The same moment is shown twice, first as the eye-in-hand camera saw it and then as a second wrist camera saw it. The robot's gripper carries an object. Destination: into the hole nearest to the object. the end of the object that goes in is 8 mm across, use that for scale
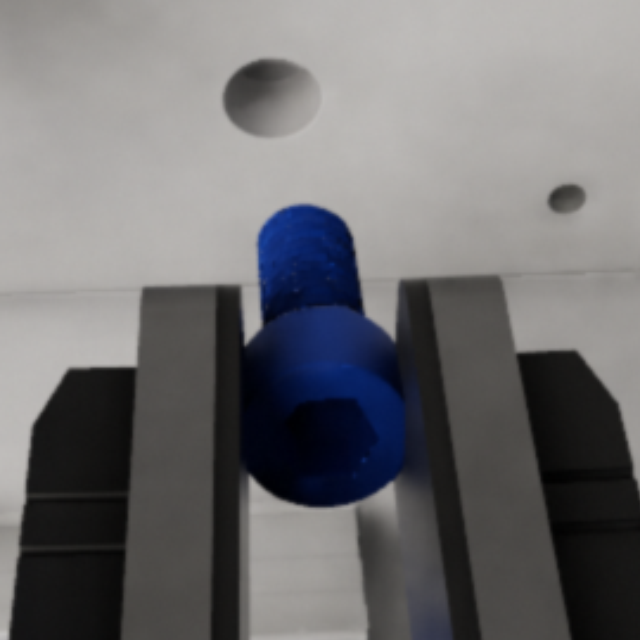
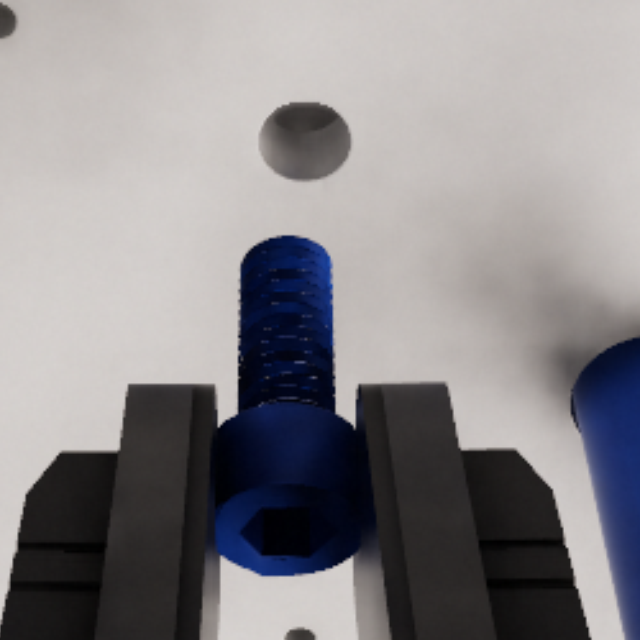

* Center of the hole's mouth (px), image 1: (272, 100)
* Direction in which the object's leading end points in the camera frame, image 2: [0.01, -0.72, 0.70]
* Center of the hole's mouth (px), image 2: (304, 142)
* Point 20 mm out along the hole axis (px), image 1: (282, 239)
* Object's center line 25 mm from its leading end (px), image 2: (287, 498)
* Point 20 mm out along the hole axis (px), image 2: (306, 260)
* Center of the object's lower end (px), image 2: (285, 265)
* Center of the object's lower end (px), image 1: (305, 243)
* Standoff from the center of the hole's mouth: 20.7 mm
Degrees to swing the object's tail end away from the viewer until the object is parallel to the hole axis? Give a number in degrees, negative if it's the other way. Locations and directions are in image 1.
11
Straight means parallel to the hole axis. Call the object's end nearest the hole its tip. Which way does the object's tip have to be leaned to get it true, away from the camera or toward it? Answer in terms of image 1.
Toward
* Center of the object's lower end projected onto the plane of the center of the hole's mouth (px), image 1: (292, 99)
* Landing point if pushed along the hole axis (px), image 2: (285, 142)
